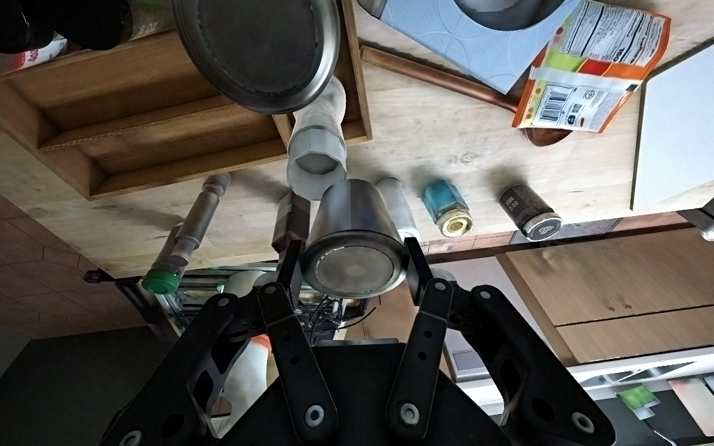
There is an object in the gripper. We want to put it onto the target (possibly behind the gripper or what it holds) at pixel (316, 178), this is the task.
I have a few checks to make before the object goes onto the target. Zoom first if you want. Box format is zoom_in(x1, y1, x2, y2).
zoom_in(260, 100, 480, 320)
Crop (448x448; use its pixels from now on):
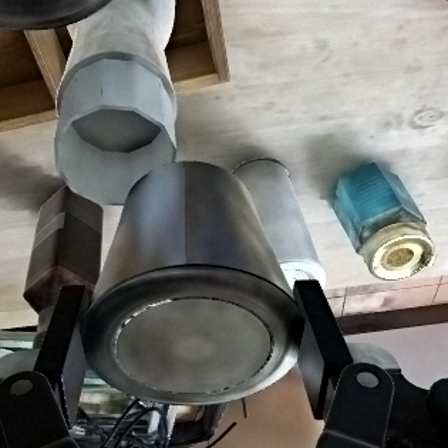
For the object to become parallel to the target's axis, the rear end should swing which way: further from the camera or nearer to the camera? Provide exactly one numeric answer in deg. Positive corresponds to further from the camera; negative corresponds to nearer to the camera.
+1
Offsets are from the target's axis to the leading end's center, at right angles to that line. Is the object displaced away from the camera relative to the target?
Yes
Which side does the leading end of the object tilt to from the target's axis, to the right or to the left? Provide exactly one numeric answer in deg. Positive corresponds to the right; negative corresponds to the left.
+4
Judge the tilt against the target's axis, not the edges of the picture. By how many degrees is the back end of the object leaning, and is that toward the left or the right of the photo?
4°, toward the left.
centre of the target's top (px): [115, 159]
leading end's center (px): [188, 215]
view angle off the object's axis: 39 degrees
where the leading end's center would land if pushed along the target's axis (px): [187, 200]
